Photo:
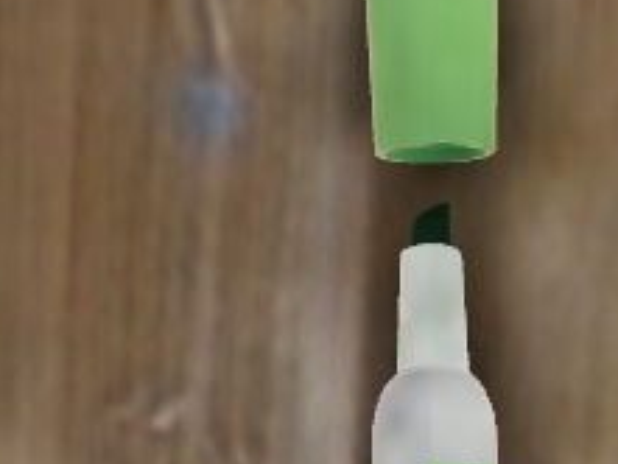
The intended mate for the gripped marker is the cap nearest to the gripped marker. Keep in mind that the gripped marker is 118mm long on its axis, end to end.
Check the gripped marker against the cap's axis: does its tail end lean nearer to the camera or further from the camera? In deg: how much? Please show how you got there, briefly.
If it were straight, the gripped marker would be seen about 83° from end-on
It's seen about 69° from end-on
Its tail end leans 83 - 69 = 14° nearer to the camera, so its leading end points further from the camera
Answer: 14° nearer
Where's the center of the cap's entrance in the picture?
(435, 154)
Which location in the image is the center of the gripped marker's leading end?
(436, 203)
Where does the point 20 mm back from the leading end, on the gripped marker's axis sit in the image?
(439, 352)
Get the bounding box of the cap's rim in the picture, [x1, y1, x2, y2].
[383, 145, 486, 162]
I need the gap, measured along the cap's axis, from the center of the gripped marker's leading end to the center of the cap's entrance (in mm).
6.0
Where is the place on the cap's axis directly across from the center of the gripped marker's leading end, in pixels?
(436, 201)
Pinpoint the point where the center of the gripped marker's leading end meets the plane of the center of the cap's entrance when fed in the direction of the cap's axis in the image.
(435, 156)
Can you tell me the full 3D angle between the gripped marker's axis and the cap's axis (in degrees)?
14
